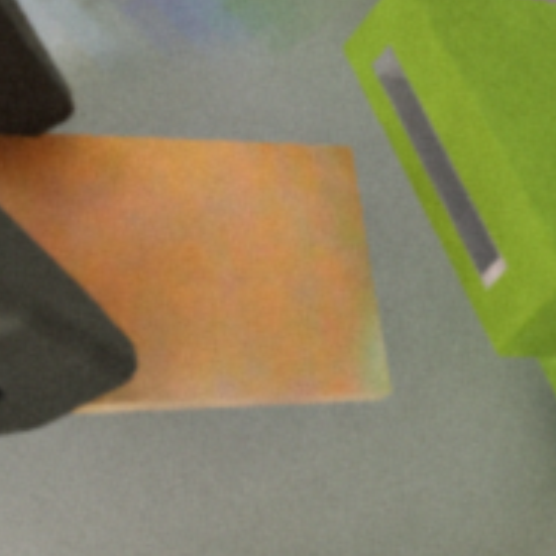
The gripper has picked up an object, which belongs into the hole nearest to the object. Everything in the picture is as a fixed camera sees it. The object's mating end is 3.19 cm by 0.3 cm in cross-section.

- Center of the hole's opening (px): [435, 160]
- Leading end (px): [366, 269]
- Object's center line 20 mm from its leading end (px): [220, 268]
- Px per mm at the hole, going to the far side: 5.5
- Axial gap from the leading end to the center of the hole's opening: 3 mm
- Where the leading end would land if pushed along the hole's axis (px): [386, 270]
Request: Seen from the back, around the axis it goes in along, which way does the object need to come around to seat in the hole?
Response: Counterclockwise
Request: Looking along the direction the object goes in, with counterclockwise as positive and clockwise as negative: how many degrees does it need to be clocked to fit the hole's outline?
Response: 17°
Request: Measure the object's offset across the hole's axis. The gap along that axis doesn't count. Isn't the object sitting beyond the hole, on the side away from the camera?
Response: Yes
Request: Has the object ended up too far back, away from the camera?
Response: Yes
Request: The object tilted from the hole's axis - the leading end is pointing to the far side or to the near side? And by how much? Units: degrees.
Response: Near side, 10°
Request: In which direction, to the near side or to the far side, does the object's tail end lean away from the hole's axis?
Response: Far side
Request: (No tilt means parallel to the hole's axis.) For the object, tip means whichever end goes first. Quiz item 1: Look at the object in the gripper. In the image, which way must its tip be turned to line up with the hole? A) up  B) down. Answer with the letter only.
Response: B
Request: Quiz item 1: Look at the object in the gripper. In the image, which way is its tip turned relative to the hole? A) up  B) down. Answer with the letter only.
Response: A
